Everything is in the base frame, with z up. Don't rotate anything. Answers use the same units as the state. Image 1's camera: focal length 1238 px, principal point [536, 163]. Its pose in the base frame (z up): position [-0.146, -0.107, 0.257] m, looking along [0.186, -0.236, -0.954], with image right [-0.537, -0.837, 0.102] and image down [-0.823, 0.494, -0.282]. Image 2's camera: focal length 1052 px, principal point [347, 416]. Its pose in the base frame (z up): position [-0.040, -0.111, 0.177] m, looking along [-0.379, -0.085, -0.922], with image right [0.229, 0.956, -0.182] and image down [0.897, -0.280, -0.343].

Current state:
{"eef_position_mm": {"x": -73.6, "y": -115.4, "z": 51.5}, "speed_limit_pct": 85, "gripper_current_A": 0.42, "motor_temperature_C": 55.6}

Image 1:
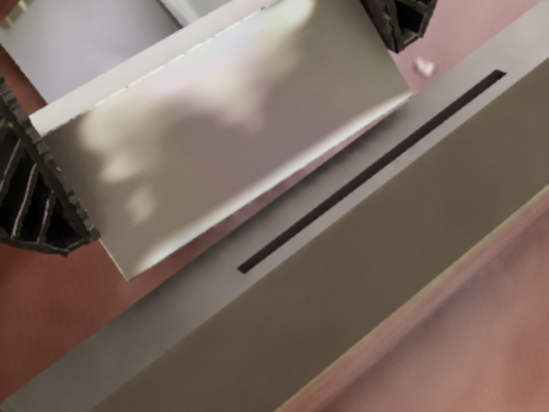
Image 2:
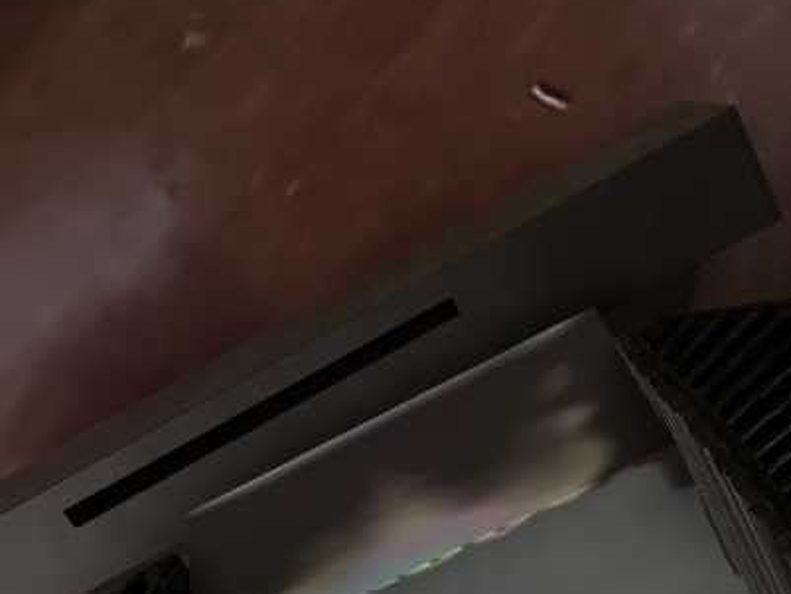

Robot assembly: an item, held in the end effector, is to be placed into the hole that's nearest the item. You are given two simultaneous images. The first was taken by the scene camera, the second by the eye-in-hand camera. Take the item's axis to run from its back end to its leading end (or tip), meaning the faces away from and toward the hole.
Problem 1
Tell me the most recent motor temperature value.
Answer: 55.6 C
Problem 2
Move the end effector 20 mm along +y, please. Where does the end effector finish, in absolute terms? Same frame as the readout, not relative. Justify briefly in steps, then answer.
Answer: Now at {"x": -73.6, "y": -115.4, "z": 51.5}
Move by {"x": 0.0, "y": 20.0, "z": 0.0}
x: -73.6 + 0.0 = -73.6
y: -115.4 + 20.0 = -95.4
z: 51.5 + 0.0 = 51.5
So: {"x": -73.6, "y": -95.4, "z": 51.5}
